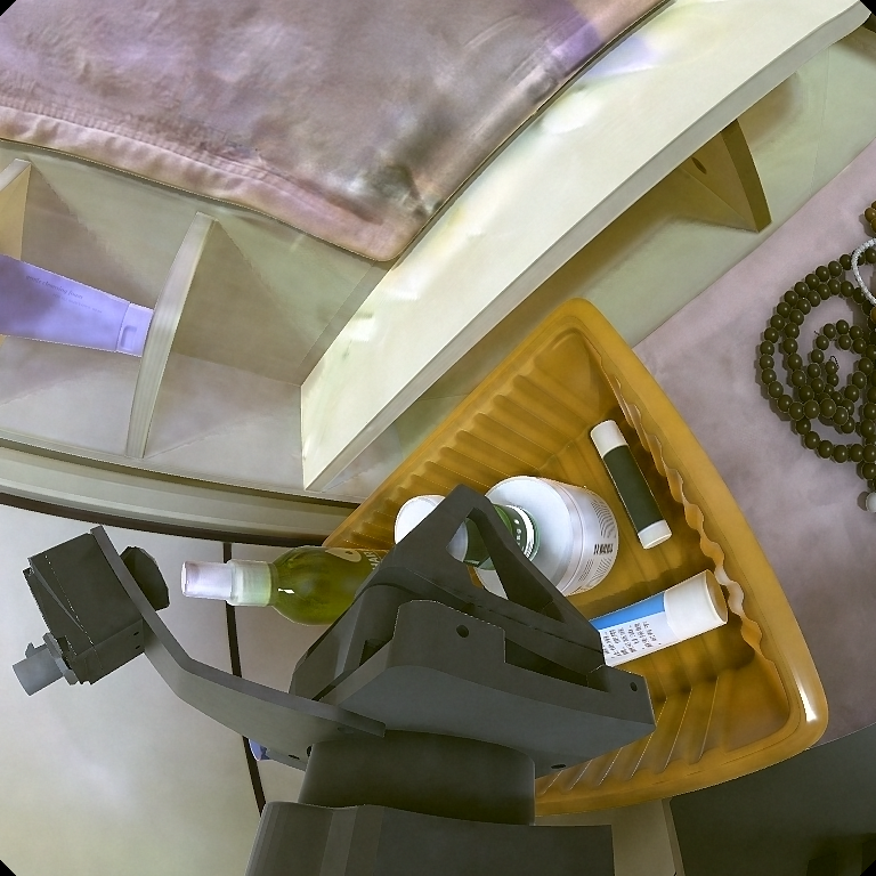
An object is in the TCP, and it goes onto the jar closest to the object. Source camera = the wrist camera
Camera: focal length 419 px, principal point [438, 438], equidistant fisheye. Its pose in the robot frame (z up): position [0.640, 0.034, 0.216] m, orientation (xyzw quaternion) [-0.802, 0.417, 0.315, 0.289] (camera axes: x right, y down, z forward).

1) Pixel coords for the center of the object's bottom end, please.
[437, 535]

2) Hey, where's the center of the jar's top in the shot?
[472, 536]

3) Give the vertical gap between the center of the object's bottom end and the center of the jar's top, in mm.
18.1 mm

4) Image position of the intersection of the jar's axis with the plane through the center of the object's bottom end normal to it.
[440, 534]

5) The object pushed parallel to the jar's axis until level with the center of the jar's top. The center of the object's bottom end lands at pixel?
[470, 537]

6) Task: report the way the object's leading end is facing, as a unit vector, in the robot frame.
[0.08, 0.12, -0.99]

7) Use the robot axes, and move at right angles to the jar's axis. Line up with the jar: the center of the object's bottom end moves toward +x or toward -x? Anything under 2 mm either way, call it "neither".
neither

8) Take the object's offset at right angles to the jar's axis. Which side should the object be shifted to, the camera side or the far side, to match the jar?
The camera side, 1.6 mm.

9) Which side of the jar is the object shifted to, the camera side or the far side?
The far side, 1.6 mm.

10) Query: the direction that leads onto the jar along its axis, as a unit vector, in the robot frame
[0.00, 0.00, -1.00]

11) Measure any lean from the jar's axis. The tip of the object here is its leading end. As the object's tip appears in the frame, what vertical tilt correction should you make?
Tip tilted down

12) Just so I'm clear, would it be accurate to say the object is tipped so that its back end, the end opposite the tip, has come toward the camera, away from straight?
Yes

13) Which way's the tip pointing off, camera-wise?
Away from the camera.
